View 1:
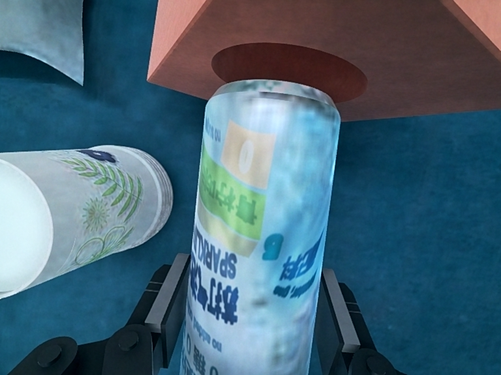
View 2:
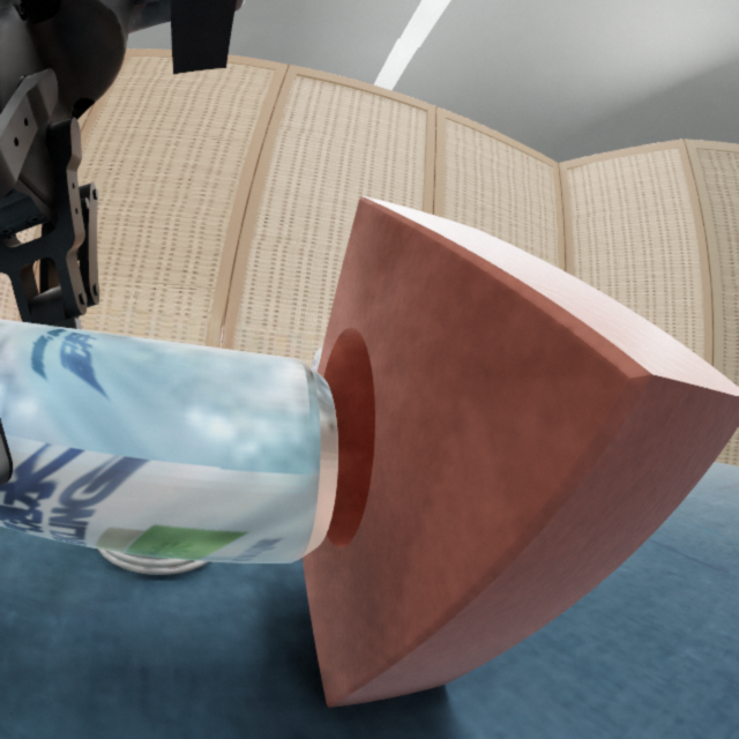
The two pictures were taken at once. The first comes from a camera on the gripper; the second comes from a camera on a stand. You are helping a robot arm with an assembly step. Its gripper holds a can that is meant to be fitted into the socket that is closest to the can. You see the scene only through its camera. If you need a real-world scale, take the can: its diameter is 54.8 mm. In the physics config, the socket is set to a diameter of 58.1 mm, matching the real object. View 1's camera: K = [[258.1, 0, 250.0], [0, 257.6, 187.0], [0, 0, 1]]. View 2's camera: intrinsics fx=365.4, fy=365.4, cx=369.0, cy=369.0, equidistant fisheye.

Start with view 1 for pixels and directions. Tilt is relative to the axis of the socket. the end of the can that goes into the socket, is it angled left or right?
left
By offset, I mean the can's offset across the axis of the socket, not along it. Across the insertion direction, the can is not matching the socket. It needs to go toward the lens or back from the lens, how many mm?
Toward the lens, 7.9 mm.
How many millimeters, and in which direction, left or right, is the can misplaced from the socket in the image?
3.7 mm, left
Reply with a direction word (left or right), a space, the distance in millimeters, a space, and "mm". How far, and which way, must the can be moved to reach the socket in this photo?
right 3.7 mm
